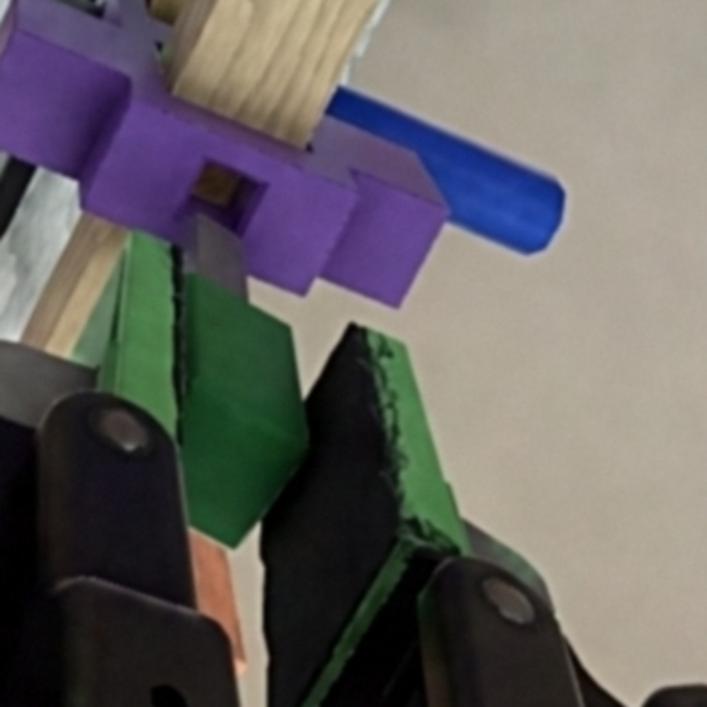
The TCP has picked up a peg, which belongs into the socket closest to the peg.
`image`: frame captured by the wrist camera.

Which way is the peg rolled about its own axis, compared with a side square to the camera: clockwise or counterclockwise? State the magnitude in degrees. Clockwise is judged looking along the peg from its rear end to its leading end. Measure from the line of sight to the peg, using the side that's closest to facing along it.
clockwise, 34.3 degrees
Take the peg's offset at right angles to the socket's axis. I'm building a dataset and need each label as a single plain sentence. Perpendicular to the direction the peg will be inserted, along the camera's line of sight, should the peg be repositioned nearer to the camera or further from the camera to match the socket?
It should be repositioned nearer to the camera.
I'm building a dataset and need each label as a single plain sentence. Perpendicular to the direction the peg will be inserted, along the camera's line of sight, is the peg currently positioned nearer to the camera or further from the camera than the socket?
It is positioned further from the camera.
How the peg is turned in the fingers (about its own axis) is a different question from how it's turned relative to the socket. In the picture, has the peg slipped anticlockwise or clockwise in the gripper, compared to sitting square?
clockwise
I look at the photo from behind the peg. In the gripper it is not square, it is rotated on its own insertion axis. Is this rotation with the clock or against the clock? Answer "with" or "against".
with
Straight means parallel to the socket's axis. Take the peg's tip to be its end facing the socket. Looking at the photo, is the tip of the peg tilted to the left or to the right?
To the right.
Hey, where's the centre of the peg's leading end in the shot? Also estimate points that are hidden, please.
[204, 234]
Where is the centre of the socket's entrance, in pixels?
[220, 201]
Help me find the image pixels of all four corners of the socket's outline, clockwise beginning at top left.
[205, 160], [264, 184], [236, 241], [177, 217]
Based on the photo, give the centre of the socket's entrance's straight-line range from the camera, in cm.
20.4 cm
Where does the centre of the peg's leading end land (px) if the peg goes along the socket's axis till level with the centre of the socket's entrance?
[201, 224]
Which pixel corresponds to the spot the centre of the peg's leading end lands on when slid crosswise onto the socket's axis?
[223, 211]
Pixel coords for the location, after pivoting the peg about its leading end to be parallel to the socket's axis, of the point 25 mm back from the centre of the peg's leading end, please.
[225, 327]
